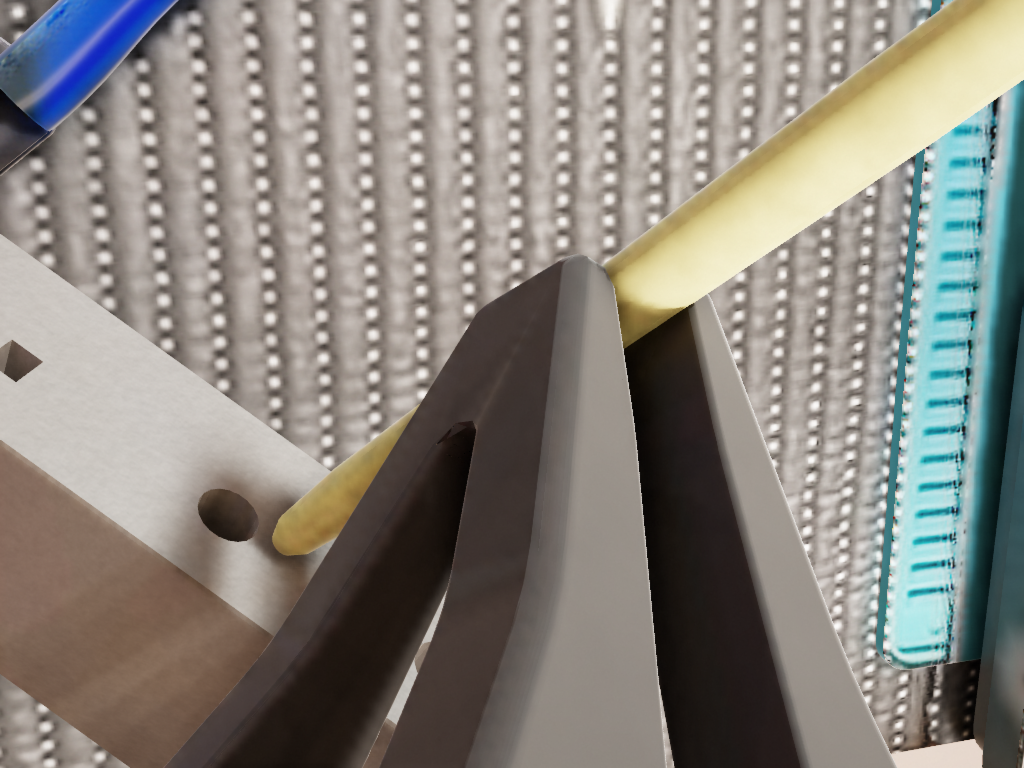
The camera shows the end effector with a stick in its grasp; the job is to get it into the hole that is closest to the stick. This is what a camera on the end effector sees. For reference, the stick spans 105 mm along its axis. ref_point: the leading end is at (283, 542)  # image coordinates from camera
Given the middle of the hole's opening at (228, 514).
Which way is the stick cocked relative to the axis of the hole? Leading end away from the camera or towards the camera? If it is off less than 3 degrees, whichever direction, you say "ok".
away
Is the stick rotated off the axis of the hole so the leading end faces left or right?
left
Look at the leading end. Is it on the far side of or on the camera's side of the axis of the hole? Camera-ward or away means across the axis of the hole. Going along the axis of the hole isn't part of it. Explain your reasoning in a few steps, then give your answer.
Leading end at (283, 542), hole at (228, 514)
Gap along the axis ≈ 1.6 mm
Pushed straight in, it lands at (279, 550)
Its miss has a component of 8.4 px towards the camera
Scale that way ≈ 7.28 px/mm
Offset = 8.4 / 7.28 = 1.2 mm
Final answer: camera's side
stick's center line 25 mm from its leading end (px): (400, 459)
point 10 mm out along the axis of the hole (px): (254, 464)
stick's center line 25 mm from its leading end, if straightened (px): (362, 408)
